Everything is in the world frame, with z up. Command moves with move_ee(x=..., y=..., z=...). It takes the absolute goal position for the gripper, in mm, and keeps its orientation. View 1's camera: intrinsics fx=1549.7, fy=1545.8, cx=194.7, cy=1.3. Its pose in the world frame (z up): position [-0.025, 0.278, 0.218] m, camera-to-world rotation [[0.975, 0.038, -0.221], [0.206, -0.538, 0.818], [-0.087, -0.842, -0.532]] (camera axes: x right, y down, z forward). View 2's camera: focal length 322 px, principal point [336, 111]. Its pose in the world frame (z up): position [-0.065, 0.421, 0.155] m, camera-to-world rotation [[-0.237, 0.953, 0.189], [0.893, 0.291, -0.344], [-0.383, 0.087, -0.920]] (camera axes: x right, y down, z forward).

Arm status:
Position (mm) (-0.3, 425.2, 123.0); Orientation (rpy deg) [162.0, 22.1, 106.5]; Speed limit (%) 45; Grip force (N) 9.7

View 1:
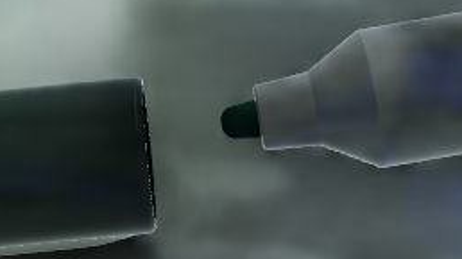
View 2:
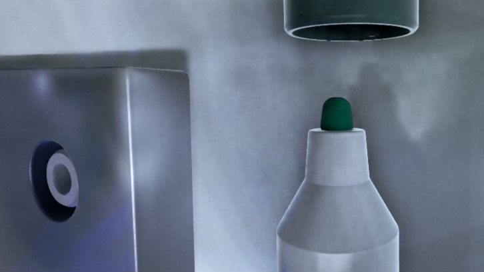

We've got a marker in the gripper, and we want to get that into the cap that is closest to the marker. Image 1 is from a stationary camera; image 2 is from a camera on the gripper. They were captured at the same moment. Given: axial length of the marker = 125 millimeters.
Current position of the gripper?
(-0.3, 425.2, 123.0)
